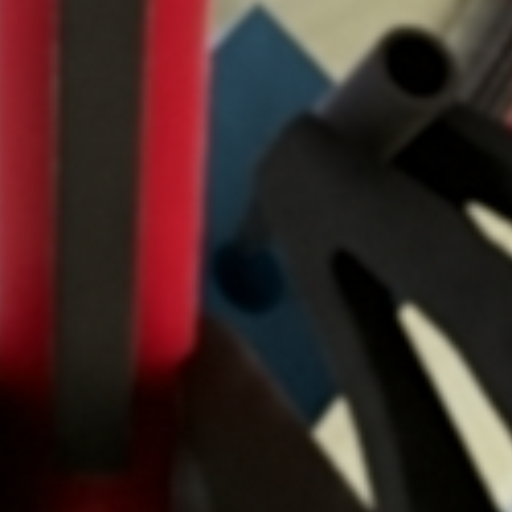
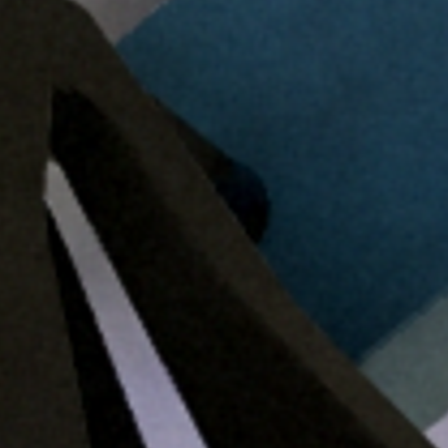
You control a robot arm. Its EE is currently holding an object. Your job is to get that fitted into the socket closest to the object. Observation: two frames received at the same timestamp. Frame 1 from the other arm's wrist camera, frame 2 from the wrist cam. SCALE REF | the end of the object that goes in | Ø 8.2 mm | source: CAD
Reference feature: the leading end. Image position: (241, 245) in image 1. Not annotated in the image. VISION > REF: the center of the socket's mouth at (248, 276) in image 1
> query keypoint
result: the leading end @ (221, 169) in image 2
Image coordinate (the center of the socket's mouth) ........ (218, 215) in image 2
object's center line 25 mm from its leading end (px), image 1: (317, 166)
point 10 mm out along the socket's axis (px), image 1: (292, 246)
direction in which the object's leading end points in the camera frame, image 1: [-0.33, 0.56, 0.76]
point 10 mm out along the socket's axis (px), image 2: (162, 187)
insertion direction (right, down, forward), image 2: [0.50, 0.43, 0.76]
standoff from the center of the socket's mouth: 0 mm
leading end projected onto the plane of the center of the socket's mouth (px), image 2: (223, 170)
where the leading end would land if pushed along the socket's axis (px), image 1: (239, 245)
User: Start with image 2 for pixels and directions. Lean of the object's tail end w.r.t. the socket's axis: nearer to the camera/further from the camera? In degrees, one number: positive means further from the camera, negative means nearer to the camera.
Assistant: 11
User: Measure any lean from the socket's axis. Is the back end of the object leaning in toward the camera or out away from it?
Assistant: away
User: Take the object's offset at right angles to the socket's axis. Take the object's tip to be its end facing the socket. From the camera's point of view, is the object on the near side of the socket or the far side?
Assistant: The far side.
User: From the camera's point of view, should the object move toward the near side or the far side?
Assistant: Toward the near side.
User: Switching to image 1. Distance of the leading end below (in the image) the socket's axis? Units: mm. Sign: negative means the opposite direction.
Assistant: -4
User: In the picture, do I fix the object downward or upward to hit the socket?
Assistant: Fix it downward in the picture.
